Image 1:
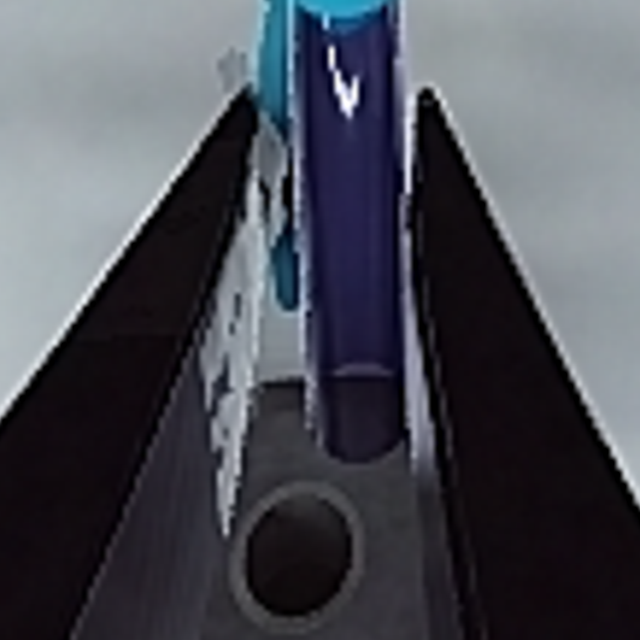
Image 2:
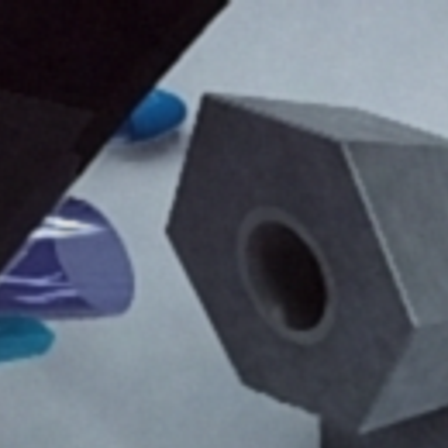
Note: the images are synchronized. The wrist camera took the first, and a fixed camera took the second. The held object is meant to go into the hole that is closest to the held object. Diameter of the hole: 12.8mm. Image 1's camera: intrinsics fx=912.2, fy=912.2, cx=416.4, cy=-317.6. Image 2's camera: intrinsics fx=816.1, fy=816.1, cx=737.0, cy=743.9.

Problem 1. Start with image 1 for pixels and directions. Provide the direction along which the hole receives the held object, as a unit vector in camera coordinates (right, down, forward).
[0.01, 0.98, 0.21]

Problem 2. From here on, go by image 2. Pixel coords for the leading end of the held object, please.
[92, 259]

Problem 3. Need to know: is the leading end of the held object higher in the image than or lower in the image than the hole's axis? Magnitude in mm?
3.6 mm higher

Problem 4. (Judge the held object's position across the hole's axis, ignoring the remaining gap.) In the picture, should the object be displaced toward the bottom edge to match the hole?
Yes

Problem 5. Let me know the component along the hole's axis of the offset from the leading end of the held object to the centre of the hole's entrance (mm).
20.0

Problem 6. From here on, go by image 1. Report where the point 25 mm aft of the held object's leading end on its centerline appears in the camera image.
[354, 236]

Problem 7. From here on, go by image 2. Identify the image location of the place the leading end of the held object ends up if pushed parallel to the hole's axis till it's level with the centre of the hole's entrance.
[236, 249]

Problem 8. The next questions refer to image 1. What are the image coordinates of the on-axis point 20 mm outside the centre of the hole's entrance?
[291, 415]

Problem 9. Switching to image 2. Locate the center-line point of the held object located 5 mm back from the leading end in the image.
[47, 259]

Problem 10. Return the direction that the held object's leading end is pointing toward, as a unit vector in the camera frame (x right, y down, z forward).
[0.32, -0.47, 0.82]

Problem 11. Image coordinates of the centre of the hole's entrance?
[285, 277]

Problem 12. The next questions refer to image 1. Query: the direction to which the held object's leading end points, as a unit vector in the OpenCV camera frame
[0.01, 0.96, 0.28]

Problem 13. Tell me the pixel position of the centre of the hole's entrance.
[298, 552]

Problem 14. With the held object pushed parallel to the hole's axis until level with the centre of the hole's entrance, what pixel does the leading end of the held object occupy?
[365, 544]

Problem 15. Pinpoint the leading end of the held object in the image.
[360, 408]

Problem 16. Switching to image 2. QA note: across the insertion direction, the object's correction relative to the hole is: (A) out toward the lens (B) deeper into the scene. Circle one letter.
A

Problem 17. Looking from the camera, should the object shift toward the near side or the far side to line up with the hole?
Near side

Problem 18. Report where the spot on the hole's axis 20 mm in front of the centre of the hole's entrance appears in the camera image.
[149, 292]
